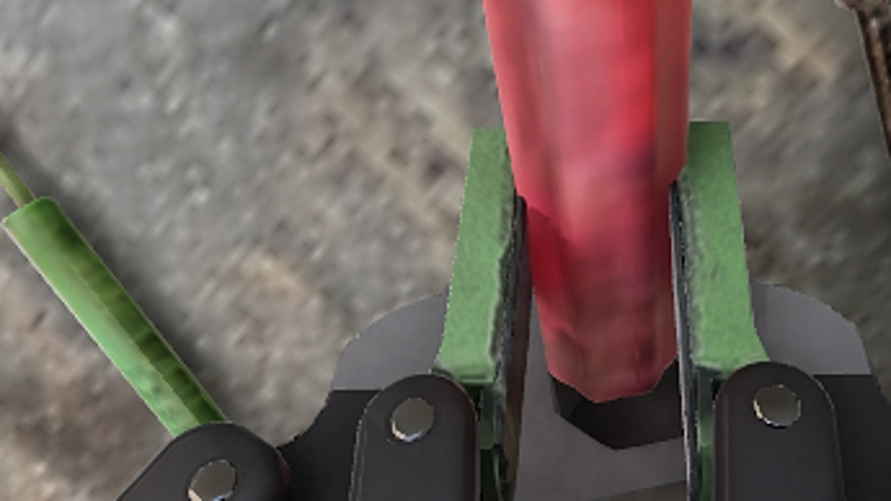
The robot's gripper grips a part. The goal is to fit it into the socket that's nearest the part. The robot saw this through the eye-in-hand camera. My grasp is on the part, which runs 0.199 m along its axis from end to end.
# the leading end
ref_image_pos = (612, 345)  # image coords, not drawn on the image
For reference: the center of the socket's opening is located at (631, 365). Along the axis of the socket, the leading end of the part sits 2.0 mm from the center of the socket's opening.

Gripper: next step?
Swing the part's rear end 2.3 degrees toward the camera, pivoting on its leading end. Shift the part 3.0 mm right and 3.0 mm toward the camera. Then guide it straight in.
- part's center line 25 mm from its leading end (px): (603, 255)
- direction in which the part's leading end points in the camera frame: [0.07, 0.72, 0.69]
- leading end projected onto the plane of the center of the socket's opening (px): (612, 351)
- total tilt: 2.5 degrees
